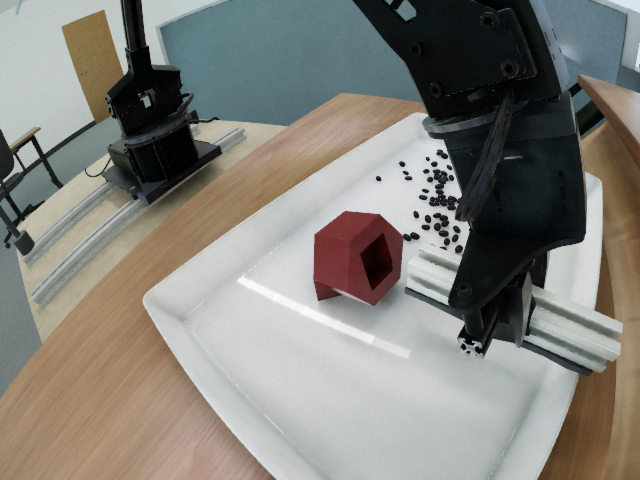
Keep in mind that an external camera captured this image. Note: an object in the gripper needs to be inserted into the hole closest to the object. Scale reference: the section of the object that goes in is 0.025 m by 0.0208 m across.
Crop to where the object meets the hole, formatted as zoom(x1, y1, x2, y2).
zoom(340, 210, 470, 340)
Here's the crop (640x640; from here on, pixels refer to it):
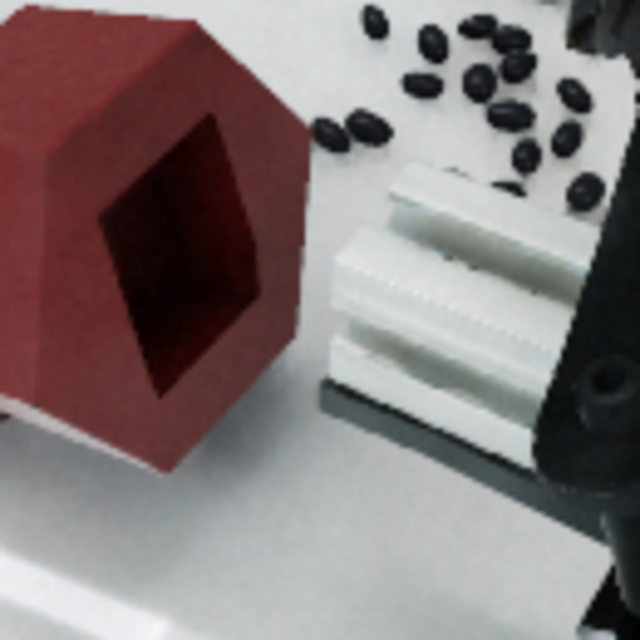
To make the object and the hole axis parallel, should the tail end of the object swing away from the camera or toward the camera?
Toward
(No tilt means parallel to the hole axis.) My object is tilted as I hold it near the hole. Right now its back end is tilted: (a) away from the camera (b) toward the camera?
a
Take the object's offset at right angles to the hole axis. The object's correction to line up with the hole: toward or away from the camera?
Toward
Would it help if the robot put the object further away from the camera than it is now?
No
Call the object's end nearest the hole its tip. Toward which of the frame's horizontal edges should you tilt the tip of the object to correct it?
Toward the bottom edge
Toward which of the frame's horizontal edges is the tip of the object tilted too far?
Toward the top edge
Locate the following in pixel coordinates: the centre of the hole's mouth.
(186, 256)
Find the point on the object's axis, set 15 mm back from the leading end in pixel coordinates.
(477, 332)
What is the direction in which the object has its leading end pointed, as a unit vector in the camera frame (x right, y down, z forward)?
[-0.74, -0.32, 0.59]
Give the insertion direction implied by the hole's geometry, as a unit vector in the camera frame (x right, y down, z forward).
[-0.61, -0.13, 0.78]
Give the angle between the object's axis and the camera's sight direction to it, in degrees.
72
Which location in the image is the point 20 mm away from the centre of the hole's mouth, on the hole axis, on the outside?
(313, 287)
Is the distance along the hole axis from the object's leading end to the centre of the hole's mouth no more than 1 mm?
No
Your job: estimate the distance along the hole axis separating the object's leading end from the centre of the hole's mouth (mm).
24.6
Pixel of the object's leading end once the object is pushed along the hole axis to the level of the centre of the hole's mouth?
(205, 246)
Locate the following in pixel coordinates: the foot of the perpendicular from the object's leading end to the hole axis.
(345, 295)
